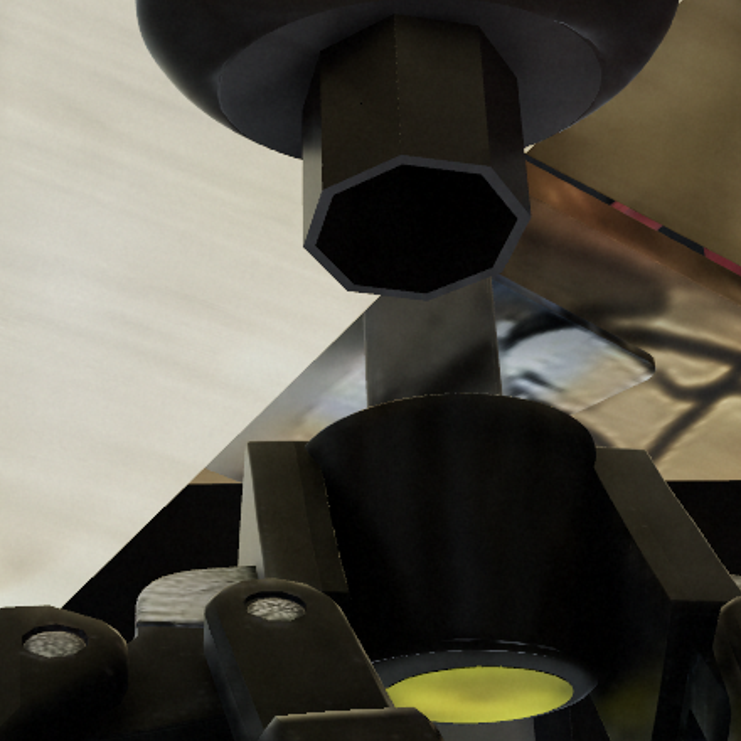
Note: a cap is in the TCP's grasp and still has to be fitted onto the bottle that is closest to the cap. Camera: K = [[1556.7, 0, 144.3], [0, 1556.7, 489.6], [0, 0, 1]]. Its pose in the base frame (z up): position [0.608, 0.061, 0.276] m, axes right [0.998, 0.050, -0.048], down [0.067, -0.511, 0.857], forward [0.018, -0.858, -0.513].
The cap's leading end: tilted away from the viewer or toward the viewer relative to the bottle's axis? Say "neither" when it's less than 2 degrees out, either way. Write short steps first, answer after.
If it were straight, the cap would be seen about 58° from end-on
It's seen about 65° from end-on
Its rear end leans 65 - 58 = 7° away from the viewer, so its leading end points toward the viewer
=> Toward

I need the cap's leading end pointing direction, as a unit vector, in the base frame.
[-0.03, 0.11, -0.99]

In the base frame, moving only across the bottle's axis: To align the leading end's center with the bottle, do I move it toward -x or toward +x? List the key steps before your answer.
Move to the right ≈ -1.8 mm, along [0.97, 0.24, 0.00]
Move away from the viewer ≈ -4.0 mm, along [0.24, -0.97, 0.00]
x: -1.8 × 0.97 + -4.0 × 0.24 = -2.7 mm
=> -x

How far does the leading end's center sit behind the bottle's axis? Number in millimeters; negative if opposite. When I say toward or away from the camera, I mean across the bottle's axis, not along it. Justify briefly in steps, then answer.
Leading end at [444, 460], bottle at [415, 232]
Gap along the axis ≈ 29.2 mm
Pushed straight on, it lands at [431, 252]
Its miss has a component of 21.7 px away from the viewer
Scale that way ≈ 5.47 px/mm
Offset = 21.7 / 5.47 = 4.0 mm
=> 4.0

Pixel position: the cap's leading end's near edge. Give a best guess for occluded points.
[441, 392]

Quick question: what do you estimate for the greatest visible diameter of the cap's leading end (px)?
297

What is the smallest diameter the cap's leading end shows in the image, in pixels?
126

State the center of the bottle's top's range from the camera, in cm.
18.8 cm

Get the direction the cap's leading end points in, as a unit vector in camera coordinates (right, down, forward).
[0.02, -0.91, 0.42]

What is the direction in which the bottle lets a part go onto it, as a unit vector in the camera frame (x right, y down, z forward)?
[0.05, -0.86, 0.51]

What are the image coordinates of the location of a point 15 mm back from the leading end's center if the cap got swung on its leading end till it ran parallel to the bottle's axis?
[451, 581]
